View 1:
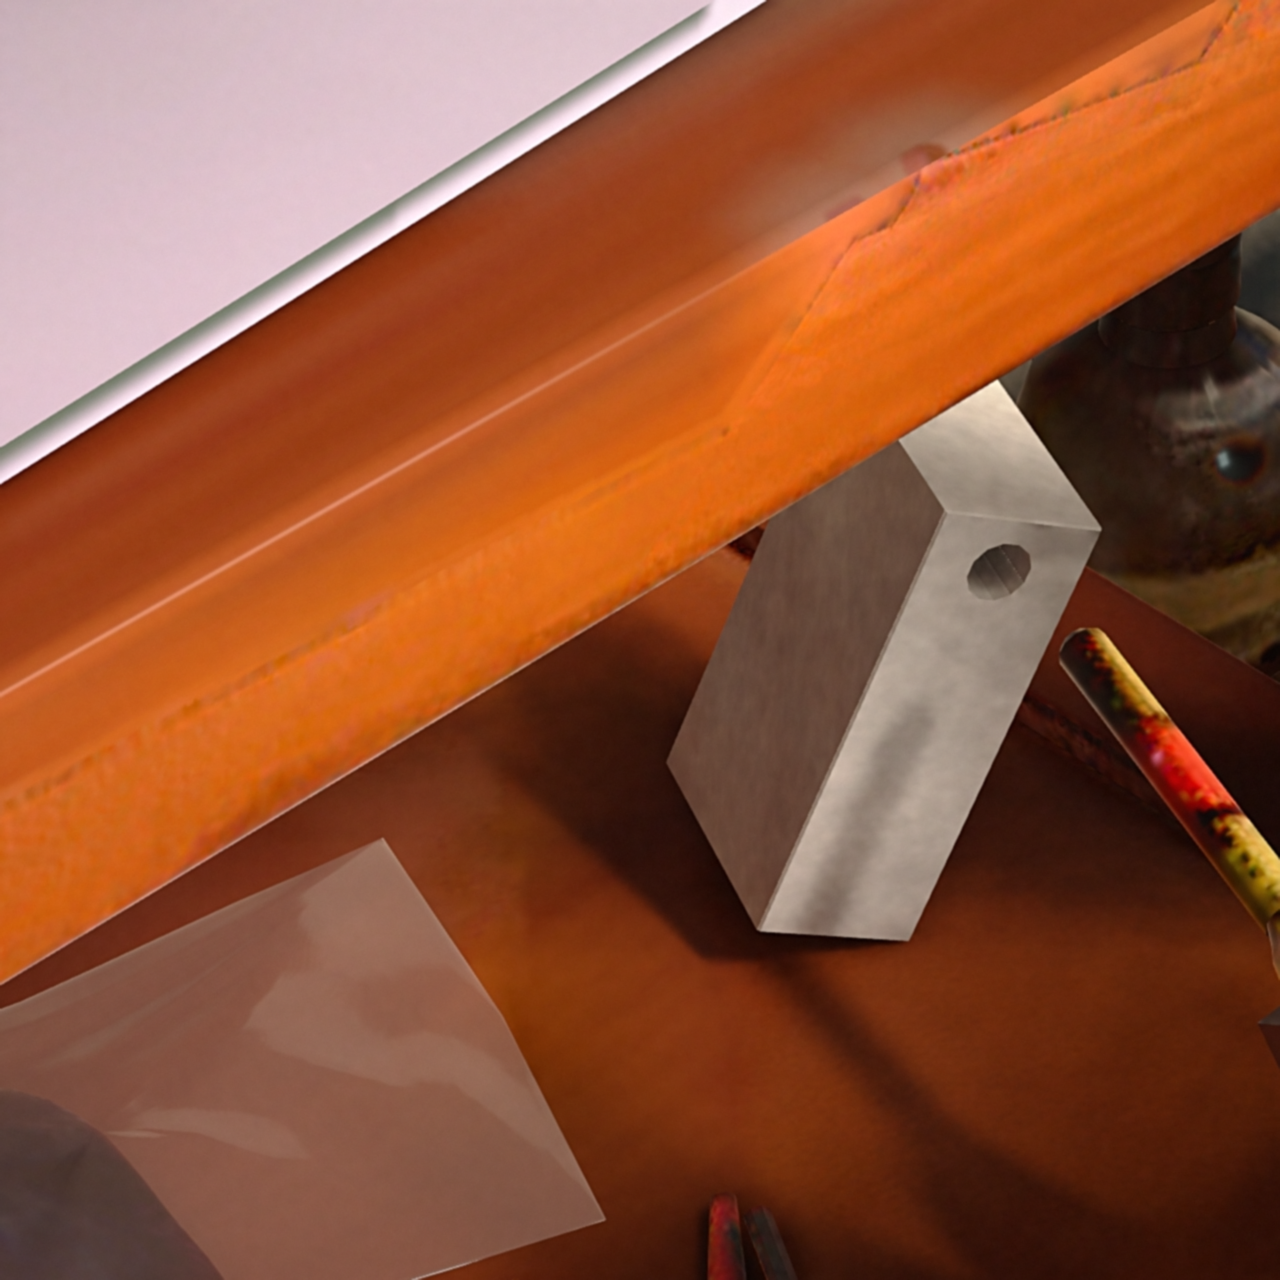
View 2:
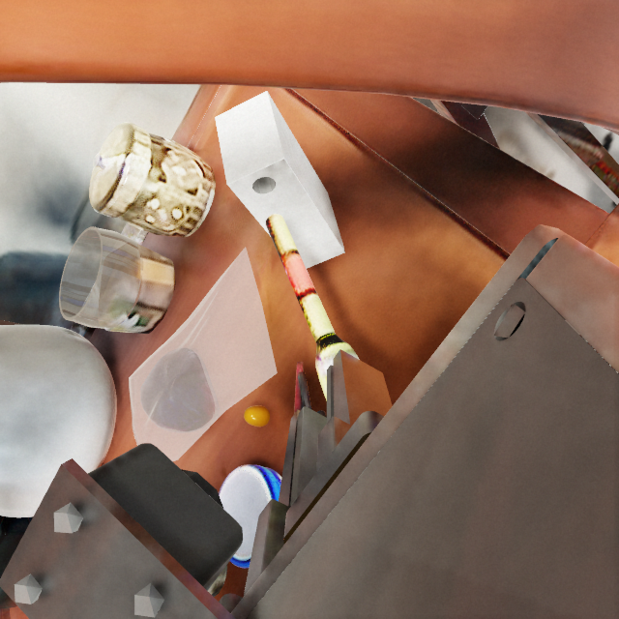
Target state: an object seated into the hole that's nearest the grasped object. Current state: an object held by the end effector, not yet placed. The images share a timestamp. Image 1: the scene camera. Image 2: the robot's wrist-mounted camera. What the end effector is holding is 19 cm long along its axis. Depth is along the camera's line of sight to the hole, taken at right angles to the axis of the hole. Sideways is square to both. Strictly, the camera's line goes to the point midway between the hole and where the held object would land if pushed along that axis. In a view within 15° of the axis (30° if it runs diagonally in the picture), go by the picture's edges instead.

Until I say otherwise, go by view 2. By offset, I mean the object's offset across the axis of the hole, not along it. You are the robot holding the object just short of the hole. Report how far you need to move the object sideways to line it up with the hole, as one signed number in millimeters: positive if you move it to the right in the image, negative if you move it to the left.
-0.6 mm
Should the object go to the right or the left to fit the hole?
It should go to the left.
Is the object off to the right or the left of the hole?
It's off to the right.
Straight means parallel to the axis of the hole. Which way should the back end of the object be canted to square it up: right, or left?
It should be canted left.
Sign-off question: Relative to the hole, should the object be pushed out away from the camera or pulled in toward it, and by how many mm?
Out away from the camera, 3.5 mm
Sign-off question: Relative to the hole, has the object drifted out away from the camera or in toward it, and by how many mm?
In toward the camera, 3.5 mm
